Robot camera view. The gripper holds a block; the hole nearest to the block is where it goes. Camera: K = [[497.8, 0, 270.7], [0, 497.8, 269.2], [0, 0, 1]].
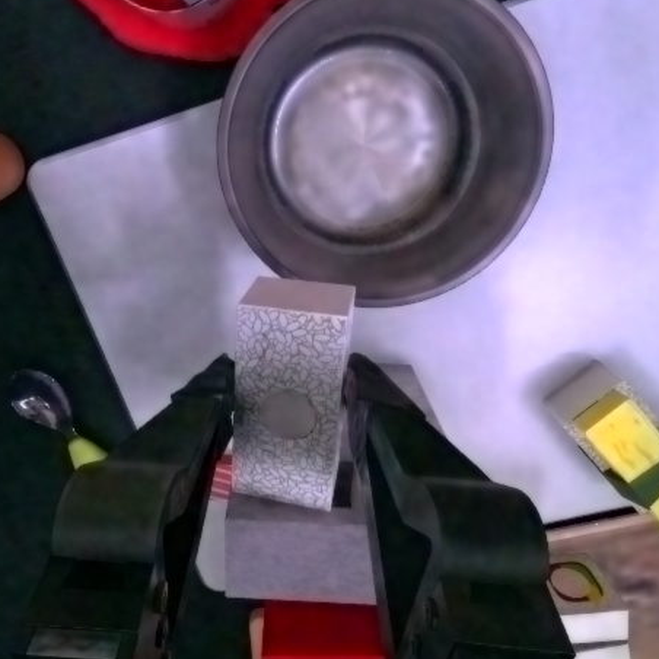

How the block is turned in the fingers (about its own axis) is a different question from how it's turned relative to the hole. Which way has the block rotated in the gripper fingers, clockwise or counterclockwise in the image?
Clockwise
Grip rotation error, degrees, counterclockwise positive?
-11.1°
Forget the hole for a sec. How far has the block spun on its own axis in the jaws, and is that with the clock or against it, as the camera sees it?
11.1 degrees with the clock
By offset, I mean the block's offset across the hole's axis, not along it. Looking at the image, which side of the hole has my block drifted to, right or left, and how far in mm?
Left, 7.5 mm
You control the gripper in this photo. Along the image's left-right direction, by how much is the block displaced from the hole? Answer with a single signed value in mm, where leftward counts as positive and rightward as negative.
+7.5 mm
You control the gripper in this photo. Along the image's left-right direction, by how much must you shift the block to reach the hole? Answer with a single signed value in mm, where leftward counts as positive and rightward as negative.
-7.5 mm
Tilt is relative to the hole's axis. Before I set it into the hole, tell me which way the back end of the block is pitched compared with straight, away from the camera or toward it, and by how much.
Toward the camera by 4.9°
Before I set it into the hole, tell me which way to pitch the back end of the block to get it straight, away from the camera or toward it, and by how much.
Away from the camera by 4.9°
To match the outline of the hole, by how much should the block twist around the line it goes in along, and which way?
Anticlockwise, 11.7°.
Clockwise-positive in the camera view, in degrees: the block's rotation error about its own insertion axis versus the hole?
11.7°
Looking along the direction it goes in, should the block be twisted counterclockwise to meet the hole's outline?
Yes.
